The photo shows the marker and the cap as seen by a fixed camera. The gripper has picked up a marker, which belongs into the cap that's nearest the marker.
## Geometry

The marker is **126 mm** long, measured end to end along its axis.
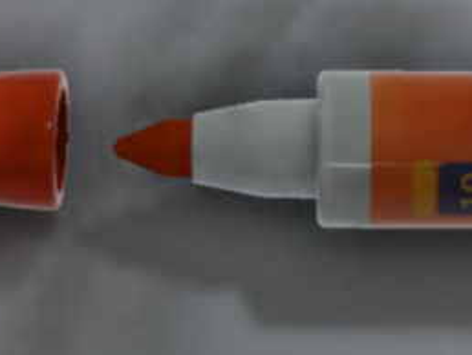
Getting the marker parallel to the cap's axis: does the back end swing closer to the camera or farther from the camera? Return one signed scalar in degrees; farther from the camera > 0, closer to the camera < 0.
1.3
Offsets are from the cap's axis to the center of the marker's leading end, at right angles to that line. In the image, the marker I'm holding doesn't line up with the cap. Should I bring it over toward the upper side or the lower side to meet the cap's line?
upper
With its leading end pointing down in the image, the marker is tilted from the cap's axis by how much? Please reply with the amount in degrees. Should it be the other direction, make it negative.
1.4
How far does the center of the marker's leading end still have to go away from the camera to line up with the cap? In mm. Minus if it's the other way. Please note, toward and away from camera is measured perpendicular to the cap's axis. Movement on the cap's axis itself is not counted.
1.8
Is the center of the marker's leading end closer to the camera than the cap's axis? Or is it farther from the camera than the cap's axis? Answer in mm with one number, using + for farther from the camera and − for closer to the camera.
-1.8
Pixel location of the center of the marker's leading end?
(111, 147)
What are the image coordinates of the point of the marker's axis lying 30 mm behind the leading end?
(397, 148)
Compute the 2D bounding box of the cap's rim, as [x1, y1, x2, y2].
[55, 87, 67, 192]
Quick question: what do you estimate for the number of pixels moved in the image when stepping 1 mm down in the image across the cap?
9.5
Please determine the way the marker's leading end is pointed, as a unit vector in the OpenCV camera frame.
[-1.00, 0.00, 0.00]
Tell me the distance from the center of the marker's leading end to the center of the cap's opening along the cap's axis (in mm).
5.5 mm
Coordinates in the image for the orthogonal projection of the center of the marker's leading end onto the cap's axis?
(113, 141)
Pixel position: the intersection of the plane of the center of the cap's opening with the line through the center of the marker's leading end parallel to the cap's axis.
(59, 146)
